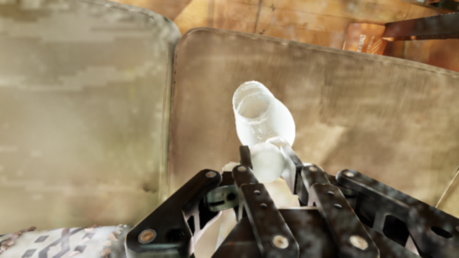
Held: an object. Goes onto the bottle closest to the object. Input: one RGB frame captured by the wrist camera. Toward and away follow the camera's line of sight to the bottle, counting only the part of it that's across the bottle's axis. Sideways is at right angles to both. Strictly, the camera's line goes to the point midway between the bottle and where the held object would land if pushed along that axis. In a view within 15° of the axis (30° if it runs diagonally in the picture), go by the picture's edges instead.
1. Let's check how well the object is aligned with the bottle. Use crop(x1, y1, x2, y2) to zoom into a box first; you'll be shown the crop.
crop(200, 120, 300, 220)
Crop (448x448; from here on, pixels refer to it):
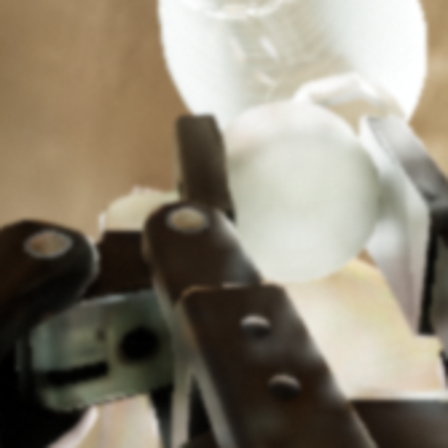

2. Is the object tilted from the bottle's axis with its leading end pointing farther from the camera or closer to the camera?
Farther

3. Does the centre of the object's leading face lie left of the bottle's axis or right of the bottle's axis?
Left

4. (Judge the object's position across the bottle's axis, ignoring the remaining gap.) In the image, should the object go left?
No

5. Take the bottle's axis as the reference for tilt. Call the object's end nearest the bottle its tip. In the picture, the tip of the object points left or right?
left

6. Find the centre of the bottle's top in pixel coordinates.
x=348, y=150

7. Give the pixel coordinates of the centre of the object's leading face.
x=284, y=178

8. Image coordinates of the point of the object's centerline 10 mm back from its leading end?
x=295, y=201

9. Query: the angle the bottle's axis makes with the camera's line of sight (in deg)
31.3°

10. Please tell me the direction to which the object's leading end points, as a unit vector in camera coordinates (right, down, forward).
[-0.02, -0.26, 0.97]

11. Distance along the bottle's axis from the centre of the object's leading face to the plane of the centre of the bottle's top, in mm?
7.7 mm

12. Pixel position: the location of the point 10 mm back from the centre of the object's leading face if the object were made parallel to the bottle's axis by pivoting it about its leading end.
x=294, y=207

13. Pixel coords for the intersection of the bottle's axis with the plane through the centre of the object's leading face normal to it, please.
x=358, y=171

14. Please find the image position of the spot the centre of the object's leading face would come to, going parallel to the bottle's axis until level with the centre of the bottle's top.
x=277, y=157
